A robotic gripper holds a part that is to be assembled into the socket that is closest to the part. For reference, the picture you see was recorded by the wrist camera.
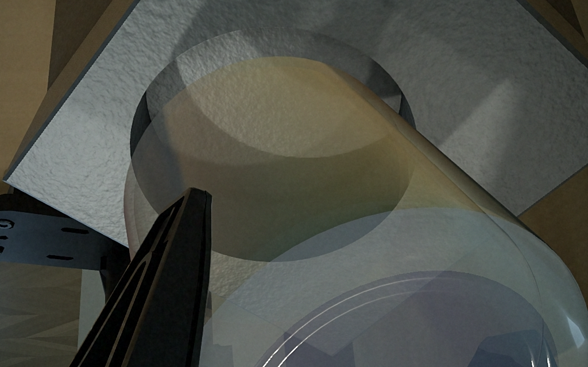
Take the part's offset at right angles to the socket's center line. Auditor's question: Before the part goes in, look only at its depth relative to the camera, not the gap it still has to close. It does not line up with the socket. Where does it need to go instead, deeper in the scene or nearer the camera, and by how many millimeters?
Deeper in the scene, 0.8 mm

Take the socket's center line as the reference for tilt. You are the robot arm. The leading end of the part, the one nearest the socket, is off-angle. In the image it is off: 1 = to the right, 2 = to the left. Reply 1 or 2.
2

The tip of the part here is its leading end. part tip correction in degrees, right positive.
13

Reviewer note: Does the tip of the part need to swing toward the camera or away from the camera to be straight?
The tip needs to swing 15° toward the camera.

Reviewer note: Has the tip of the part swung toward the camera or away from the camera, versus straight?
The tip has swung 15° away from the camera.

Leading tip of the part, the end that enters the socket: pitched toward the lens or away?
Away
